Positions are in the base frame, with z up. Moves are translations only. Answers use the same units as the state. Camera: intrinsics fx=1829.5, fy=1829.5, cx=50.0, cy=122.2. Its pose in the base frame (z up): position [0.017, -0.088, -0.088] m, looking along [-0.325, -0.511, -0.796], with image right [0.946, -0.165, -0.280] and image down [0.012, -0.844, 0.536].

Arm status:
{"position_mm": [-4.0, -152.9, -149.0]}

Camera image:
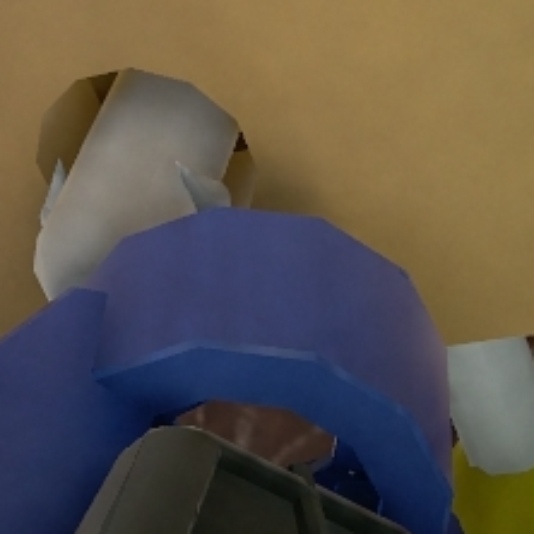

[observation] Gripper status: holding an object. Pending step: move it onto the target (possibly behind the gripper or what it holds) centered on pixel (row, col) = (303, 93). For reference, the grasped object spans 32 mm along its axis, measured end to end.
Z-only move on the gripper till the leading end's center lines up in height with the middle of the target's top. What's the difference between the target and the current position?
[0.0, 0.0, -2.8]
